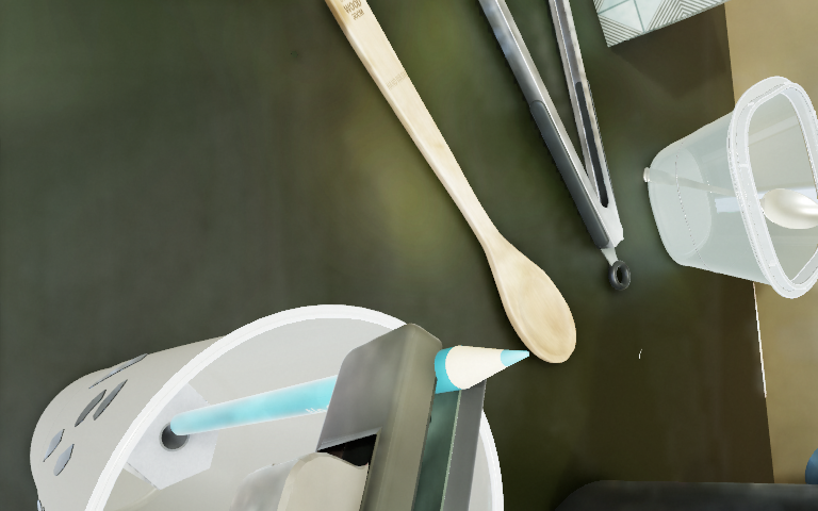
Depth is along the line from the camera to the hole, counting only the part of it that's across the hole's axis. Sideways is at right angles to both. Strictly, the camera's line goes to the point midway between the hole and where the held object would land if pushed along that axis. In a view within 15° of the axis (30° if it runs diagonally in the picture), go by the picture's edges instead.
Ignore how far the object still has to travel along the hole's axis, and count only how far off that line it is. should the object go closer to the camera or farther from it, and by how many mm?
farther from the camera, 6 mm
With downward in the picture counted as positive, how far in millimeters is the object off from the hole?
-4 mm
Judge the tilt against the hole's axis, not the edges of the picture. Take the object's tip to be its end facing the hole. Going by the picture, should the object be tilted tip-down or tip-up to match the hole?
tip-up
